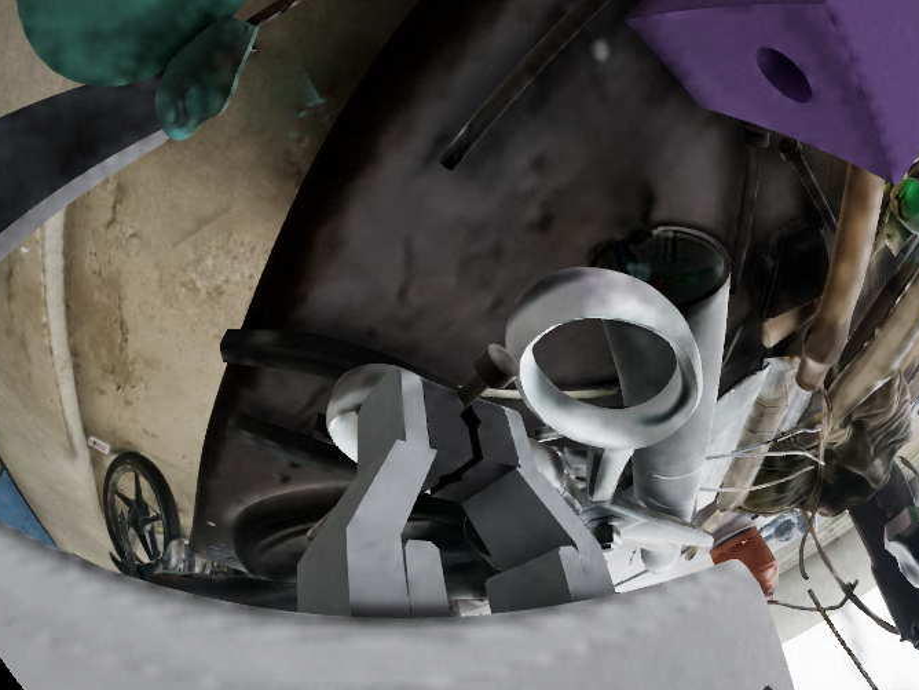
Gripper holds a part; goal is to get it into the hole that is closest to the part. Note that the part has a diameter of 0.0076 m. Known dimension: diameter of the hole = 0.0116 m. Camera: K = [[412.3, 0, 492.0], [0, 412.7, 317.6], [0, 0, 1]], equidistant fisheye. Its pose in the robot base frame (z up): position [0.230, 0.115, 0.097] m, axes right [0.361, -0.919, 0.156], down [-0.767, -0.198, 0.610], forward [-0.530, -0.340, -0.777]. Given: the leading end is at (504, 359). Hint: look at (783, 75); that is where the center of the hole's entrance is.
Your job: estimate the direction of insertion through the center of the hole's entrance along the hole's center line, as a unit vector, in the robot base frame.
[0.95, -0.32, 0.00]
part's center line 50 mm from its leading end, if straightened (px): (375, 480)
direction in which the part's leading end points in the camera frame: [0.63, -0.66, -0.41]
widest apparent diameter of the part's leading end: 41 px
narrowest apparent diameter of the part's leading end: 19 px

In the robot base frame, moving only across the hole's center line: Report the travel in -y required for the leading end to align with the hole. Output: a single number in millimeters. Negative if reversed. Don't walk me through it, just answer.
-1

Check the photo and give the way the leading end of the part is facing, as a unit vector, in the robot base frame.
[0.95, -0.31, 0.02]

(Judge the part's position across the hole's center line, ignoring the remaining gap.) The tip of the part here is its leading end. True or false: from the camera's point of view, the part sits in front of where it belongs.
False
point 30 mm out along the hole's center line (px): (670, 196)
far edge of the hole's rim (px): (773, 86)
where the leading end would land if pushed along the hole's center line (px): (779, 78)

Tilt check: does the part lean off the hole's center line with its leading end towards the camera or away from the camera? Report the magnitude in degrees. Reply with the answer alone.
towards, 0.9 deg
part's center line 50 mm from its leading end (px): (376, 478)
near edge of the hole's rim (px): (794, 63)
